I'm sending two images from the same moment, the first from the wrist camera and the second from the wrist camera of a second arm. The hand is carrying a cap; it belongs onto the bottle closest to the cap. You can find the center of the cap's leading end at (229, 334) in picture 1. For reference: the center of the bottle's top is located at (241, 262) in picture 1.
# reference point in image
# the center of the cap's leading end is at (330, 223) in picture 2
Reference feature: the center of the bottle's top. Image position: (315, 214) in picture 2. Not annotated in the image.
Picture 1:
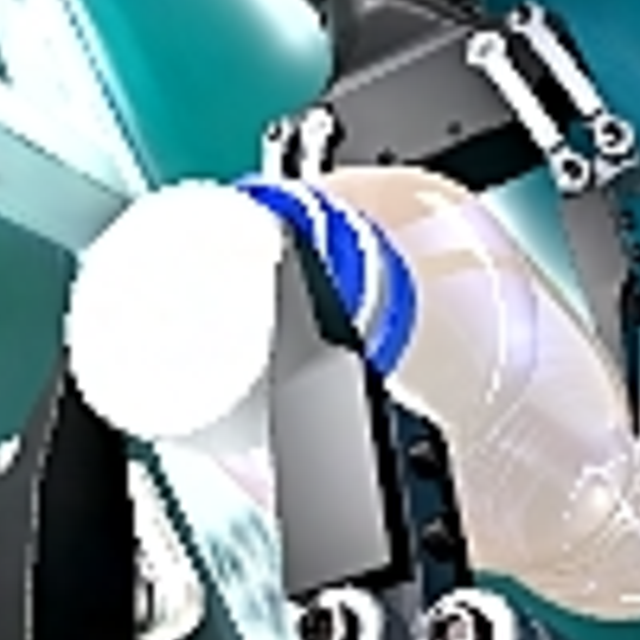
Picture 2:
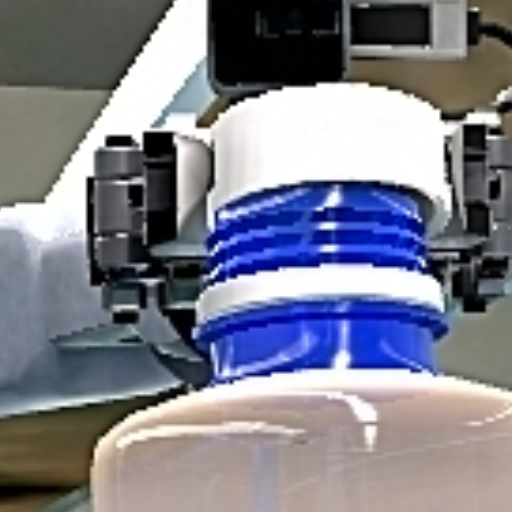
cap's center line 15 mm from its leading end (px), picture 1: (168, 304)
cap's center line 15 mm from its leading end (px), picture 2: (325, 131)
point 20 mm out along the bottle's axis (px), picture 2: (309, 84)
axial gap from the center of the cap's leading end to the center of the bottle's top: 2.0 mm
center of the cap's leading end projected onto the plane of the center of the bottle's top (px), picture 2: (330, 235)
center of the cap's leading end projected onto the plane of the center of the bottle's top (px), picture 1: (236, 338)
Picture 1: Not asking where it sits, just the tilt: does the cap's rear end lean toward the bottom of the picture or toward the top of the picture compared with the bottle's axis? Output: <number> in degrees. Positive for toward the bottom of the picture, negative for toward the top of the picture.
+3
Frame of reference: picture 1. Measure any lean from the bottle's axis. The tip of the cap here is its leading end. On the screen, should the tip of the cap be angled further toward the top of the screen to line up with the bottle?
No
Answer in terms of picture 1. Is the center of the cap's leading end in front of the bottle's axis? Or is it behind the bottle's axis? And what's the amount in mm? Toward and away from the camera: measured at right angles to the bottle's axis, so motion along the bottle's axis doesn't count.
in front, 7.3 mm
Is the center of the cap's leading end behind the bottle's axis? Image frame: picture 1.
no
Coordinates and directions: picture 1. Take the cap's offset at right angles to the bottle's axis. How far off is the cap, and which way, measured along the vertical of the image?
9.9 mm toward the bottom
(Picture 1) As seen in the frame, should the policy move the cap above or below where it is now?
Above
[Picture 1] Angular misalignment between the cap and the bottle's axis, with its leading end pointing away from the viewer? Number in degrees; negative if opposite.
+3
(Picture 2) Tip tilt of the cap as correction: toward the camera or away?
As correction, the tip should be tilted 4° away from the camera.
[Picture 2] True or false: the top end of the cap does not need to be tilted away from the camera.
True
